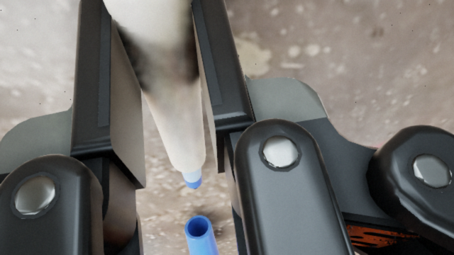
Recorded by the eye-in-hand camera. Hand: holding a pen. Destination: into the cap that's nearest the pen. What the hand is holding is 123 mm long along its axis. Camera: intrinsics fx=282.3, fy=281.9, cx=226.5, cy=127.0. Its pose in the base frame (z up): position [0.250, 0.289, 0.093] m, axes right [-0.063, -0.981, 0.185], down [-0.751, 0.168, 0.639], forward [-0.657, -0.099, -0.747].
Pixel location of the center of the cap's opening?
(197, 226)

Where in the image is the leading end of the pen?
(195, 187)

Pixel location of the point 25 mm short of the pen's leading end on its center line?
(189, 160)

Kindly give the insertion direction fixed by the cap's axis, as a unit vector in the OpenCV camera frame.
[0.06, 0.75, 0.66]

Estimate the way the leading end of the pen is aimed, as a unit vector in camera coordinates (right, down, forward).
[0.01, 0.59, 0.80]

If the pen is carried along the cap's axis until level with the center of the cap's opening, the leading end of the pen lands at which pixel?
(203, 225)

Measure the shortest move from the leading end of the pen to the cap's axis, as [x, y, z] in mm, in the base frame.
[0.0, 3.3, 0.2]

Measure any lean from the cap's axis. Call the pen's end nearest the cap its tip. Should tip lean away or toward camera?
toward

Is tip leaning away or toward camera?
away

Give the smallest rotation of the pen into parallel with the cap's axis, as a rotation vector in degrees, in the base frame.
[0, 13, 1]

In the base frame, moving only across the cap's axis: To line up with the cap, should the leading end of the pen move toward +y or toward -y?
+y
